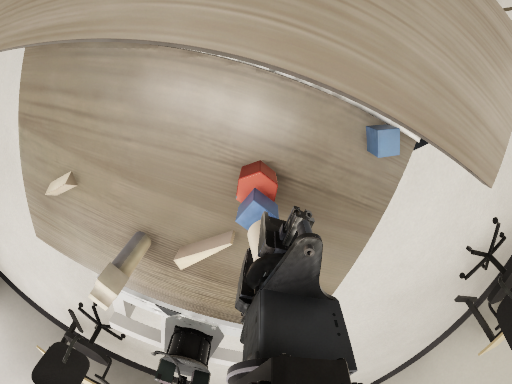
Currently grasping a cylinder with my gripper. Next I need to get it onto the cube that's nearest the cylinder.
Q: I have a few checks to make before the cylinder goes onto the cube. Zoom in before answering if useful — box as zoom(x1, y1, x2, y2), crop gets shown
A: zoom(230, 140, 340, 250)
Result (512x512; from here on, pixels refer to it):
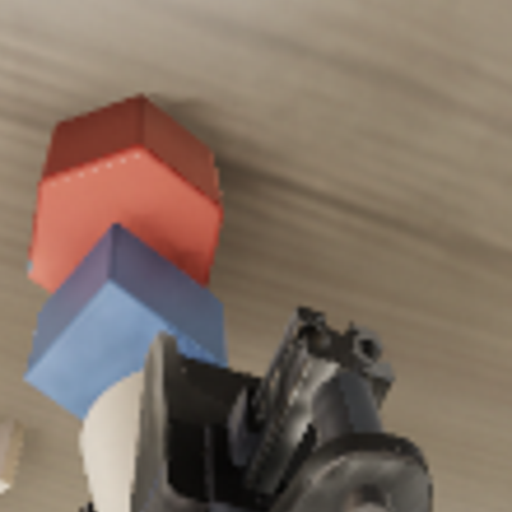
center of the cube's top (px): (126, 377)
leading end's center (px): (166, 434)
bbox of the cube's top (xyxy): [18, 279, 236, 464]
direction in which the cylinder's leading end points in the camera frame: [-0.19, -0.48, 0.86]
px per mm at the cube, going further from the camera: 4.5
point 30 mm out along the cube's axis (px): (121, 471)
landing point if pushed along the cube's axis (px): (165, 361)

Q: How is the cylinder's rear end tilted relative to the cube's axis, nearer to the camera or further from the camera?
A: further

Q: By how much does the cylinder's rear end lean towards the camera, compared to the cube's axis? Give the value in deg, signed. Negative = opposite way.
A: -5

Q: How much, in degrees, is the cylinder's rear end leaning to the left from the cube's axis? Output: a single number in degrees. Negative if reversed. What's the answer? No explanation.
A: -13

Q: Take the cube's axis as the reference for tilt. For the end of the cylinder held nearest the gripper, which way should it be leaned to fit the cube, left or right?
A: left
